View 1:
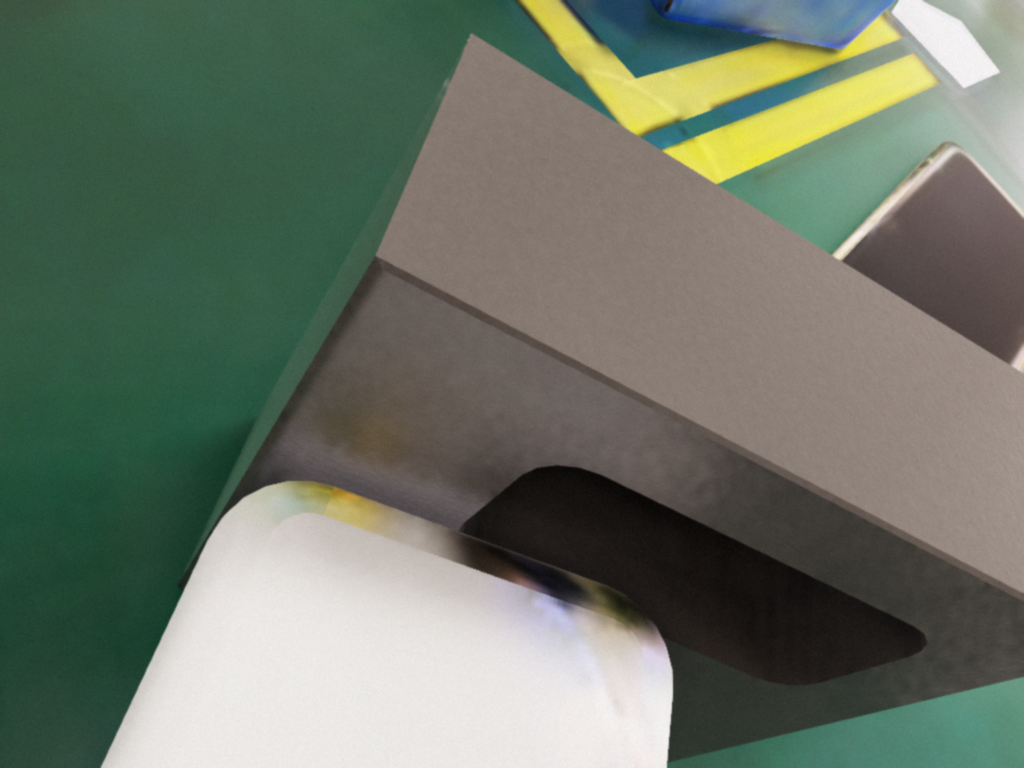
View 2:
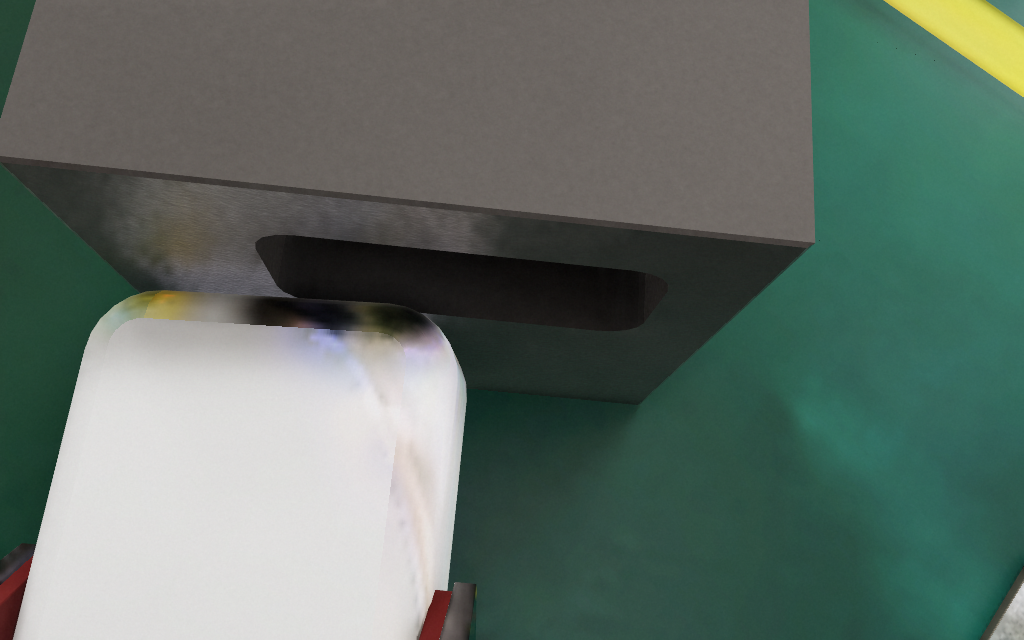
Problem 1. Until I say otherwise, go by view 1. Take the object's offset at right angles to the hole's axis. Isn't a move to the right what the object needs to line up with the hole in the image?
Yes
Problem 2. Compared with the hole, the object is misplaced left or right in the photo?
Left
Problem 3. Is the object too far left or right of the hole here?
left
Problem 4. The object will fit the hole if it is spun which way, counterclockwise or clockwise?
clockwise
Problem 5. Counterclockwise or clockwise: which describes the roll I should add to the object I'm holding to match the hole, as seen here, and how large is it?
Clockwise, 7.8°.
